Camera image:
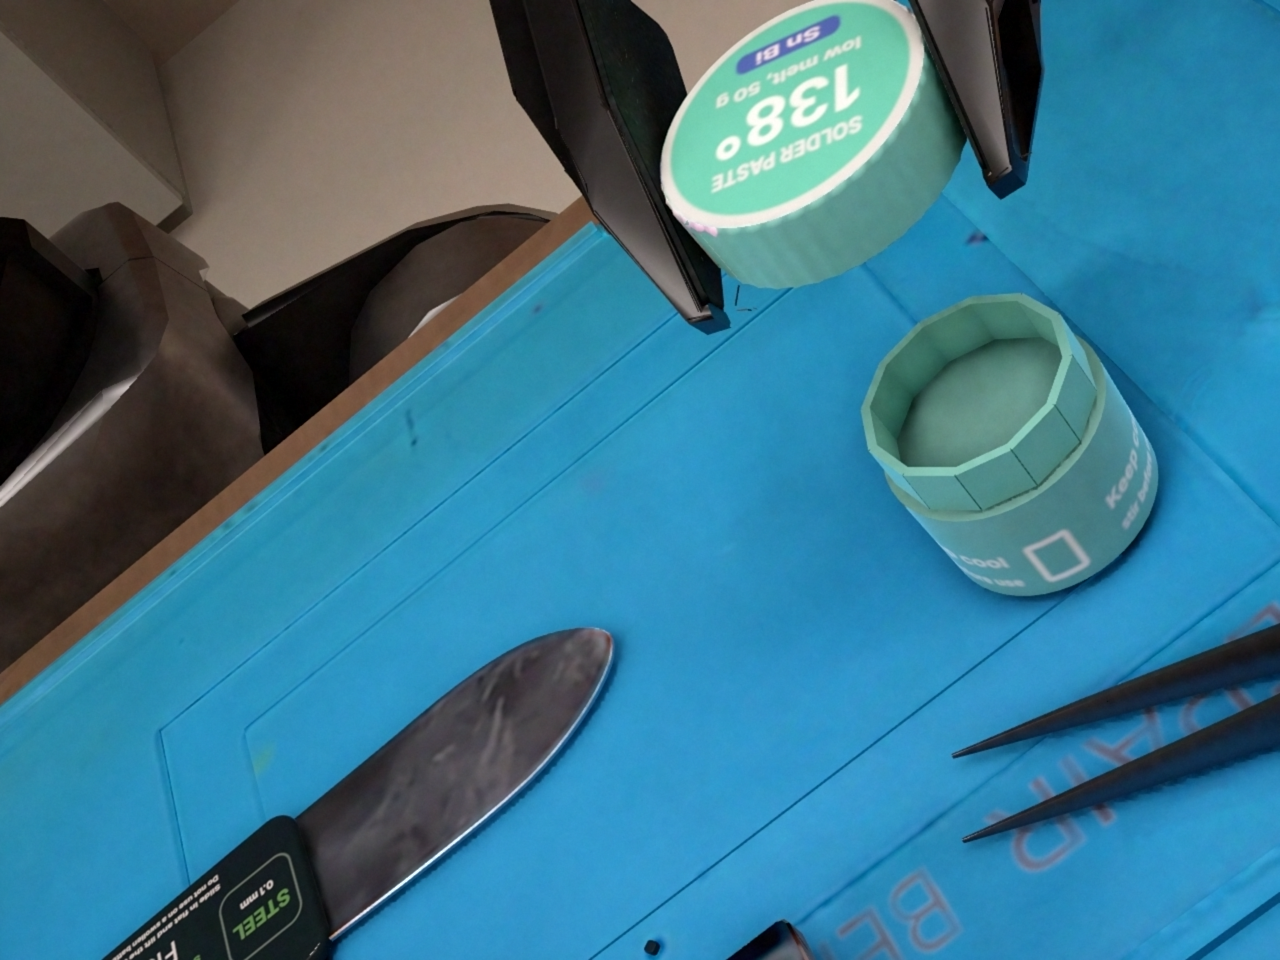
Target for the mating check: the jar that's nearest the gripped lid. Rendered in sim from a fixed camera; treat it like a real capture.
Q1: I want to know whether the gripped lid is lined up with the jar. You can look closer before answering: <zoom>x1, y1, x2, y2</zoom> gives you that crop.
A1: <zoom>610, 0, 1270, 660</zoom>
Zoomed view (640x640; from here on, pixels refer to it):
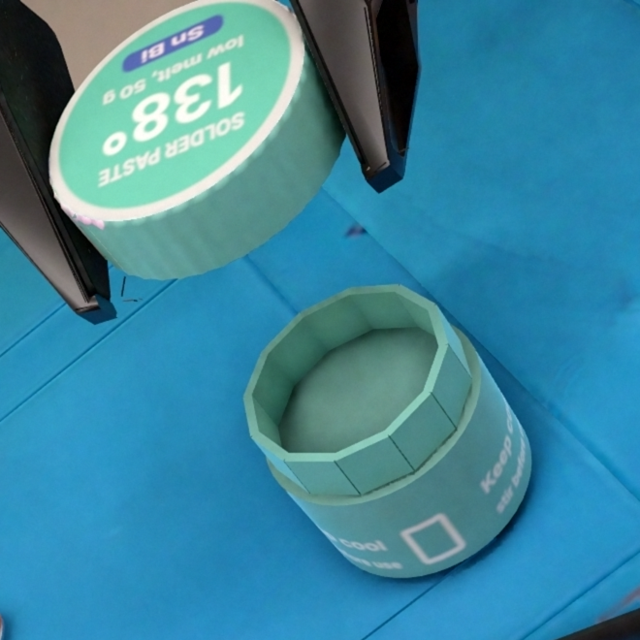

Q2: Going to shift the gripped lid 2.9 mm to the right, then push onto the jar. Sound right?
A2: No. That move goes the wrong way. Shift the gripped lid 2.9 mm to the left. Then slide it straight on.
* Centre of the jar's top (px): (342, 371)
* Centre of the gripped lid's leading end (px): (217, 164)
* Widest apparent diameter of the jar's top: 228 px
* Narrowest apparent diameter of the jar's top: 151 px
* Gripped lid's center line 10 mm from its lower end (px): (179, 114)
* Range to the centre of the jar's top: 27.4 cm
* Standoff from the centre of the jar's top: 42.1 mm
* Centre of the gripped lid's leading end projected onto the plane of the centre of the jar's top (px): (357, 357)
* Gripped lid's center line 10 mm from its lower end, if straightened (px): (179, 112)
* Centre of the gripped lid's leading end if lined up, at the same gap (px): (200, 180)
